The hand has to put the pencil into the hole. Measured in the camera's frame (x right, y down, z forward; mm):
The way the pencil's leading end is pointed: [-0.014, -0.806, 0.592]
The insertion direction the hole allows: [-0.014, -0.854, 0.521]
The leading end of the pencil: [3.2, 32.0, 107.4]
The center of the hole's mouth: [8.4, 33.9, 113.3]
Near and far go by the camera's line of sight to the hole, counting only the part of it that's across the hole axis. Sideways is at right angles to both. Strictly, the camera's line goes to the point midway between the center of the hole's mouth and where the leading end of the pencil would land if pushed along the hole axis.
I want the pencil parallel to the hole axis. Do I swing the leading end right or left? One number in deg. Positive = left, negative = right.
0
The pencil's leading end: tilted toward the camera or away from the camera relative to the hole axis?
Away
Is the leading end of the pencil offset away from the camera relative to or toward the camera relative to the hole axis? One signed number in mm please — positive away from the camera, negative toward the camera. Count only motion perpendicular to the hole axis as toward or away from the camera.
-6.3
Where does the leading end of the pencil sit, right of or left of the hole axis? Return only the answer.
Left
